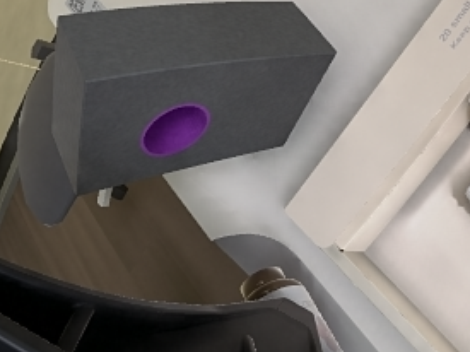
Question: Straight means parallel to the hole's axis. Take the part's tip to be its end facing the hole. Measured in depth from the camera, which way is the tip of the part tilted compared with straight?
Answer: Away from the camera
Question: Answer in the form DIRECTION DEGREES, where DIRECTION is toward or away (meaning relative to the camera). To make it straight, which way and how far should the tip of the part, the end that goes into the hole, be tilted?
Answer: toward 12
